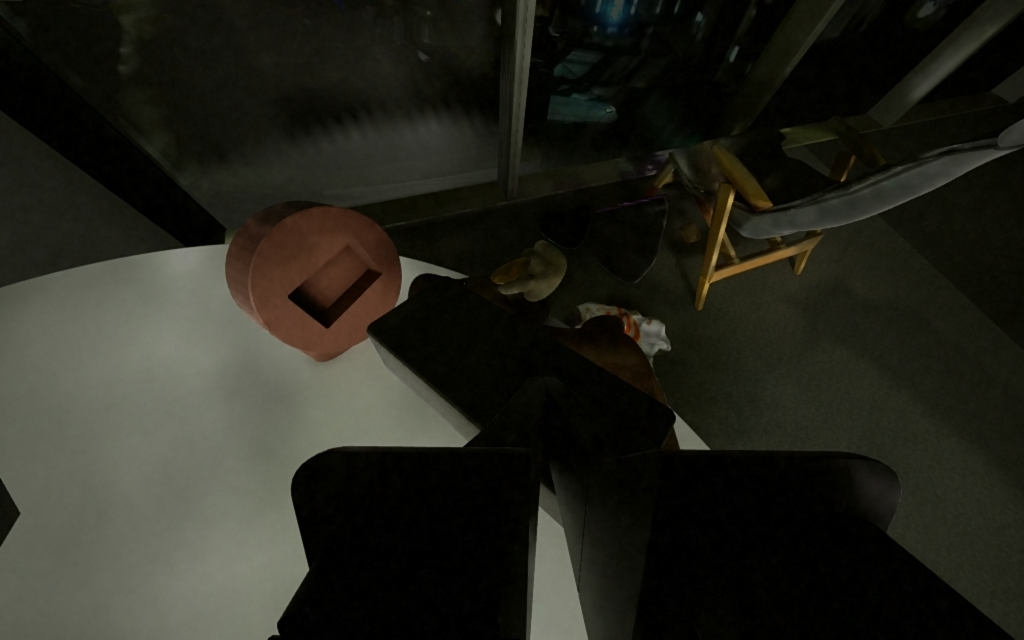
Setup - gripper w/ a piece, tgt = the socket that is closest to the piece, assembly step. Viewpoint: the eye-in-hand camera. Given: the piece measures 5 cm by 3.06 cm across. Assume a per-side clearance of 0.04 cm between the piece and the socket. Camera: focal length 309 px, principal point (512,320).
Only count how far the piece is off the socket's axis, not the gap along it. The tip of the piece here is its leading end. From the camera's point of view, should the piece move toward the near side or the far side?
Toward the near side.

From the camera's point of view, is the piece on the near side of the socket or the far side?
The far side.

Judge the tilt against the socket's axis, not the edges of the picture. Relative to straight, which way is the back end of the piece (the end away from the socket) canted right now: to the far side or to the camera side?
Far side

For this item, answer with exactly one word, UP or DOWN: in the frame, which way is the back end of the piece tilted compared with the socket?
DOWN

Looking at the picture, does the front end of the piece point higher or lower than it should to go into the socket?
higher

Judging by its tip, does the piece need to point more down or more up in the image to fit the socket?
down

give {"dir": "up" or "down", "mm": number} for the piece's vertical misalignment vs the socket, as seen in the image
{"dir": "down", "mm": 1.7}

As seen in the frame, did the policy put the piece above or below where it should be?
Below

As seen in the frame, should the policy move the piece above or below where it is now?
Above

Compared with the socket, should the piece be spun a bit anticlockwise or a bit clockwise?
anticlockwise
